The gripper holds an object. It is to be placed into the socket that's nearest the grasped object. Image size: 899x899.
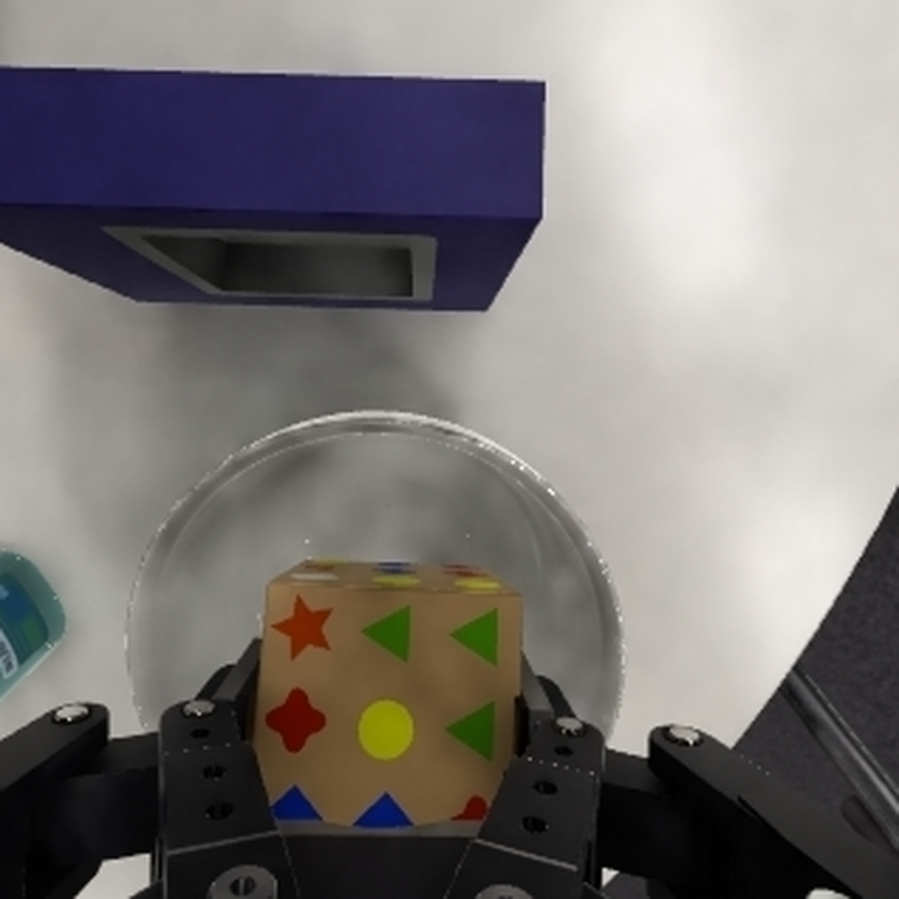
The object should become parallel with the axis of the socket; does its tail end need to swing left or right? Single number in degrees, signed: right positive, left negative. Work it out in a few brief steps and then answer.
Leading end at (394,569)
50 mm back along its center line: (386,788)
If it were straight, that would be at (388,776)
The difference has a component of 3.3 px left
At about 4.16 px/mm, that's 3.3 / 4.16 = 0.8 mm
Its tail end leans asin(0.8 / 50) = 1° that way, so its leading end points right
Answer: 1
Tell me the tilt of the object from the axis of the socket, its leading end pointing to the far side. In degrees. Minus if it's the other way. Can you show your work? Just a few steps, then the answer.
Leading end at (394,569)
50 mm back along its center line: (386,788)
If it were straight, that would be at (388,776)
The difference has a component of 13.9 px to the near side
At about 2.36 px/mm, that's 13.9 / 2.36 = 5.9 mm
Its tail end leans asin(5.9 / 50) = 7° that way, so its leading end points to the far side
Answer: 7
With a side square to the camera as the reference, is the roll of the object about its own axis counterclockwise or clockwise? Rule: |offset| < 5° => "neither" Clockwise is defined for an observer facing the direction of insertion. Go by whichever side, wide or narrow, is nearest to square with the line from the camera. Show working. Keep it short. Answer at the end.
Across its leading end, its midline runs from (286,566) to (501,573)
Square to the camera, that would run from (286,566) to (501,573)
So it's rolled about 0°
Answer: neither
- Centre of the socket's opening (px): (298,271)
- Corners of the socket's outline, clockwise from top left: (134,234), (410,242), (414,297), (221,291)
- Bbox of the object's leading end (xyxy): [264, 556, 522, 587]
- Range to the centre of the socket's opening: 16.8 cm
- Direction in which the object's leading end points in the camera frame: [0.03, -0.99, 0.17]
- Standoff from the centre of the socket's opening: 74.0 mm
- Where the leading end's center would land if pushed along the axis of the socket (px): (404,275)
